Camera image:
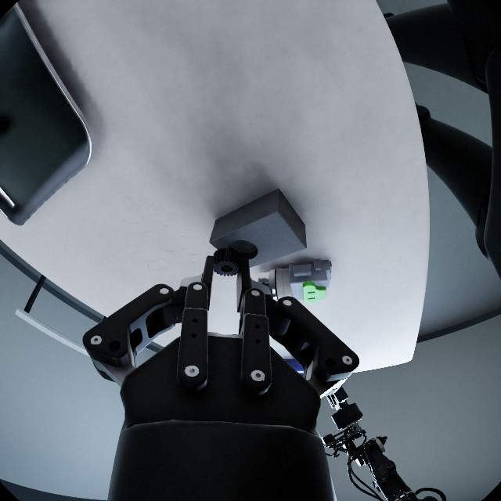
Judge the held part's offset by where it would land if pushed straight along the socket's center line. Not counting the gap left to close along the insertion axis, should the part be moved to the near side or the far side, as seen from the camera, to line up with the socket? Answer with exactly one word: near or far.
near
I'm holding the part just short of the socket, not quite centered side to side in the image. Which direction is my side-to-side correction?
Rightward.
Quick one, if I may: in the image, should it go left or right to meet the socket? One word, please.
right
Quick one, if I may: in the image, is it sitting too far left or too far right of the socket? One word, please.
left
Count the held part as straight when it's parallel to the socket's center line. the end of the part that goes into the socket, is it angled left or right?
left
